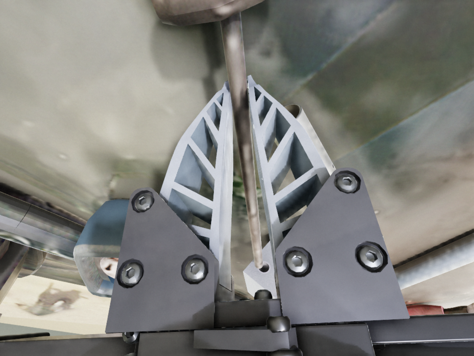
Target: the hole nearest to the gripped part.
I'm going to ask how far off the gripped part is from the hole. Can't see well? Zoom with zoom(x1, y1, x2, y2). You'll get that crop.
zoom(210, 200, 310, 300)
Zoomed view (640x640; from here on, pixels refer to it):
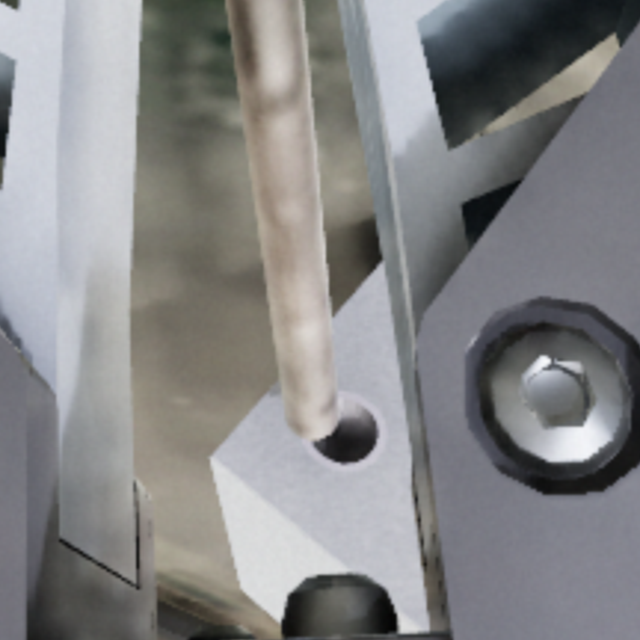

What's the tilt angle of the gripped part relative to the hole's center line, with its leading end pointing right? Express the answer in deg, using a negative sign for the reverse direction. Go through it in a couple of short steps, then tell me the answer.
Leading end at [312, 416]
50 mm back along its center line: [281, 202]
If it were straight, that would be at [284, 205]
The difference has a component of 2.7 px left
At about 9.16 px/mm, that's 2.7 / 9.16 = 0.3 mm
Its rear end leans asin(0.3 / 50) = 0° that way
=> 0

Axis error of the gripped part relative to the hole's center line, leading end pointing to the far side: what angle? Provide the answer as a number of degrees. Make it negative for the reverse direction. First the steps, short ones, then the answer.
If it were straight, the gripped part would be seen about 26° from end-on
It's seen about 26° from end-on
Its rear end leans 26 - 26 = 0°
=> 0

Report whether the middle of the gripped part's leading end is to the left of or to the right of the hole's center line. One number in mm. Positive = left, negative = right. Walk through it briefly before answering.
Leading end at [312, 416], hole at [343, 430]
Gap along the axis ≈ 8.5 mm
Pushed straight in, it lands at [316, 445]
Its miss has a component of 28.3 px left
Scale that way ≈ 7.41 px/mm
Offset = 28.3 / 7.41 = 3.8 mm
=> 3.8

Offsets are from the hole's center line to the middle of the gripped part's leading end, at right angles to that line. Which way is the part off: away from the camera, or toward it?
toward

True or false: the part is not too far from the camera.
True

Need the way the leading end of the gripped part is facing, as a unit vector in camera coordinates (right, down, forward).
[0.13, 0.71, 0.69]
